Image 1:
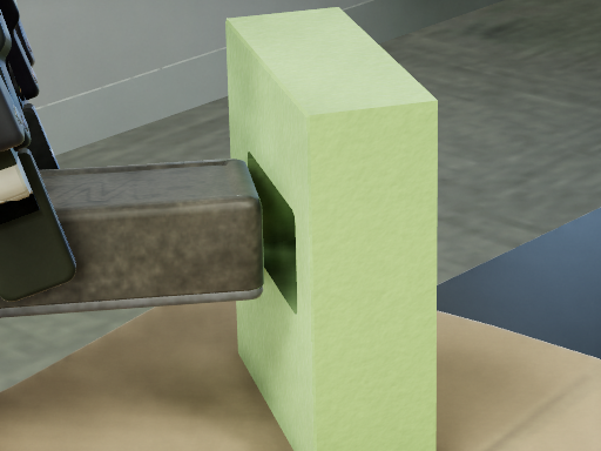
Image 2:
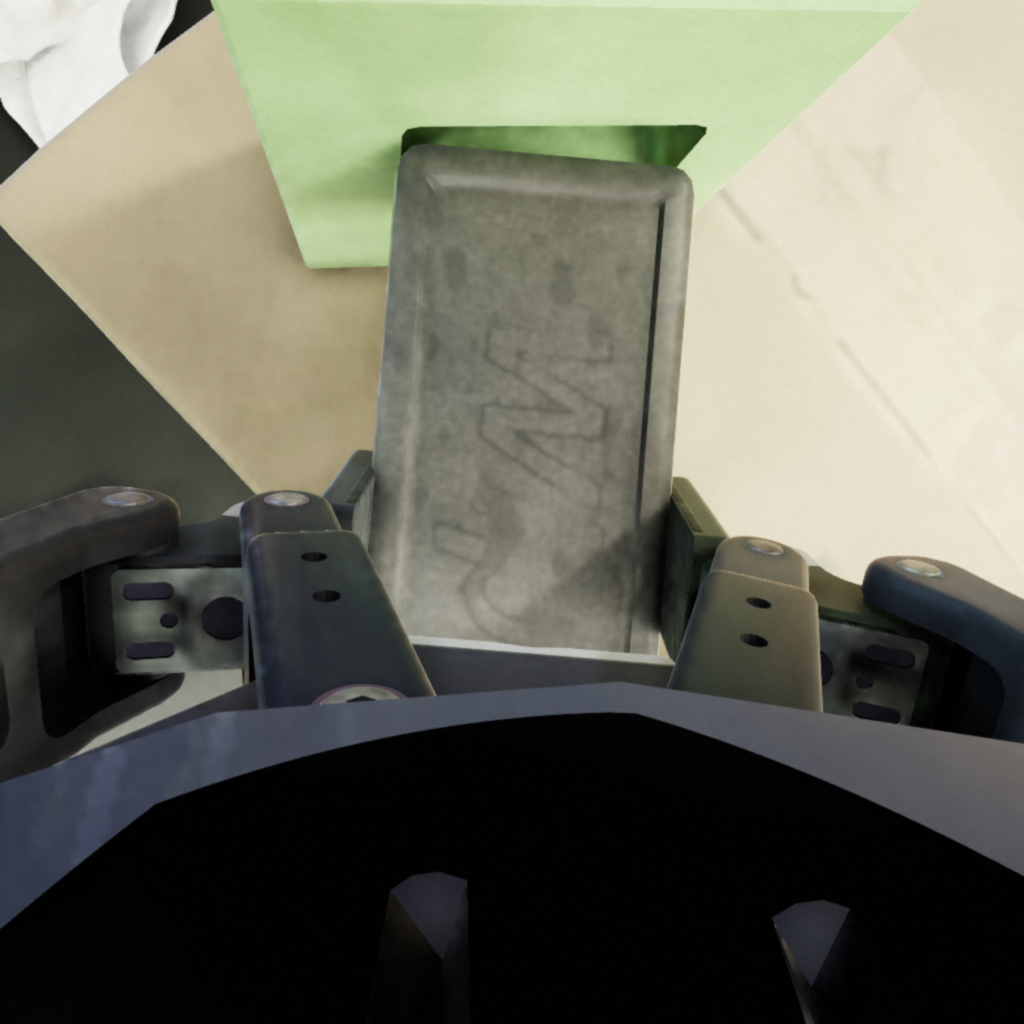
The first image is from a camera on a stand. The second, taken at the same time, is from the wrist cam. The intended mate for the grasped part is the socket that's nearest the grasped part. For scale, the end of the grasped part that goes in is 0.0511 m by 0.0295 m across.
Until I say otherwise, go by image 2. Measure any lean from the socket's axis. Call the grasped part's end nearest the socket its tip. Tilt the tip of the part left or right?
Left

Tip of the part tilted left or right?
Right

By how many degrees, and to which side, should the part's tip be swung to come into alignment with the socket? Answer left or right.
9 degrees, left

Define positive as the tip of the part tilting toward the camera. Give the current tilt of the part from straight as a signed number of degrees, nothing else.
-2

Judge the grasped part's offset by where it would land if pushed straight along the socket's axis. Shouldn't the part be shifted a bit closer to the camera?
No

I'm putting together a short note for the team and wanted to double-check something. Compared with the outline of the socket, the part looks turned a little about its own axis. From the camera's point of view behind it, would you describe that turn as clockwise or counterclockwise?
Counterclockwise

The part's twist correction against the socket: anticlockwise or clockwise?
The twist correction is clockwise.

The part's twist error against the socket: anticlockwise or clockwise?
The twist error is anticlockwise.
